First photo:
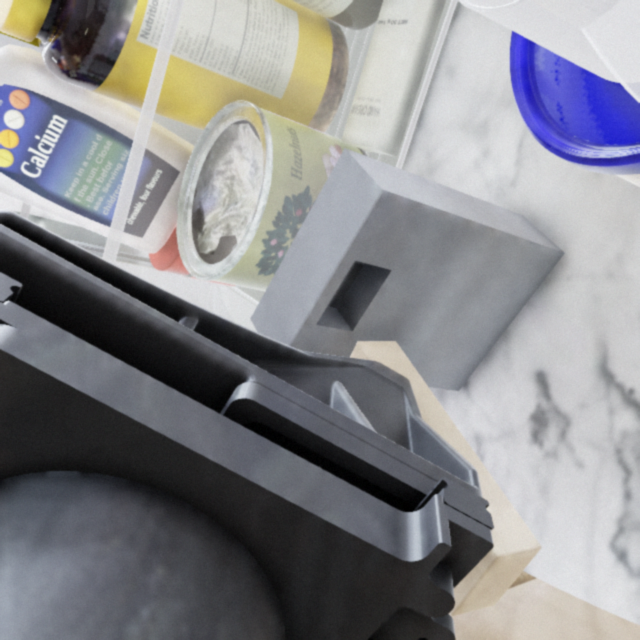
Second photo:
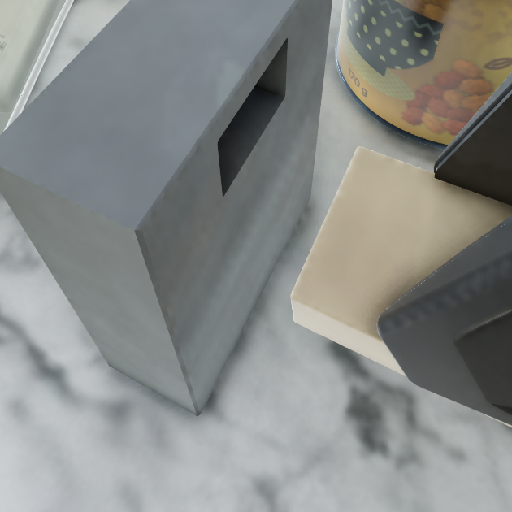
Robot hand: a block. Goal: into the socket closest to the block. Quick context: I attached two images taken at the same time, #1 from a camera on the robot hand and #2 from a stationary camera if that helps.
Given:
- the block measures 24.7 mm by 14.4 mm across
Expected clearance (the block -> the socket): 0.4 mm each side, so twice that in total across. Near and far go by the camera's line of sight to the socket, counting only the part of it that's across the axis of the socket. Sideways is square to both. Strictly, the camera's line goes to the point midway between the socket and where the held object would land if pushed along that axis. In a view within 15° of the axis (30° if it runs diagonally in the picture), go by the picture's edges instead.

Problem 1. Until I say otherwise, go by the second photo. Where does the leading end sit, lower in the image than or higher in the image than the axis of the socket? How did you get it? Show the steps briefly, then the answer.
Leading end at (324, 234), socket at (255, 116)
Gap along the axis ≈ 18.5 mm
Pushed straight in, it lands at (216, 188)
Its miss has a component of 81.5 px down in the image
Scale that way ≈ 6.07 px/mm
Offset = 81.5 / 6.07 = 13.4 mm
=> lower
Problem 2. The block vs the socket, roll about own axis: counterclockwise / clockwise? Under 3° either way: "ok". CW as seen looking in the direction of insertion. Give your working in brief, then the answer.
Across its leading end, its midline runs from (290, 310) to (355, 165)
Matched to the socket, that would run from (290, 305) to (353, 172)
So it's rolled about 10° counterclockwise
=> counterclockwise
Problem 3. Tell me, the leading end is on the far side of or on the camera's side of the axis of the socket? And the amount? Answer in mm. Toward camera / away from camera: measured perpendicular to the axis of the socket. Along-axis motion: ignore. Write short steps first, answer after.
The second photo: leading end at (324, 234), socket at (255, 116)
The first photo: leading end at (362, 370), socket at (353, 297)
Let g be the gap along the axis, d the offset away from the second photo's camera, and s the offset downward in the second photo
s ≈ 13.4 mm
In the second photo it looks 15.7 mm out along the axis: 0.96 g + 0.29 d - 0.02 s = 15.7
In the first photo it looks -10.9 mm across the axis (right is positive): 0.91 d - 0.42 s = -10.9
Solving: g = 18.4 mm, d = -5.8 mm
=> camera's side, 5.8 mm
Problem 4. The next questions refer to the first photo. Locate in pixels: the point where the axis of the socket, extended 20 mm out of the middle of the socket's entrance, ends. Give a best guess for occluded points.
(381, 337)
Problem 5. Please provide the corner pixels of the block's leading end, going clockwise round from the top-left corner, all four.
(356, 340), (396, 340), (367, 398), (329, 400)
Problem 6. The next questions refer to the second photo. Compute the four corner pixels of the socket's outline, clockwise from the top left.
(287, 36), (285, 96), (222, 198), (217, 142)
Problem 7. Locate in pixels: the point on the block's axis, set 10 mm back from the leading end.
(390, 261)
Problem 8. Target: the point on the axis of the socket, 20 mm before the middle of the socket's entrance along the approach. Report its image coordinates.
(369, 157)
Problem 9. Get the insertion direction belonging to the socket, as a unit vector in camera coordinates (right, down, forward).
[-0.88, -0.33, 0.33]
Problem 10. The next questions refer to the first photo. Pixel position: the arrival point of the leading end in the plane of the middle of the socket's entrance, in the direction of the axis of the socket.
(338, 333)
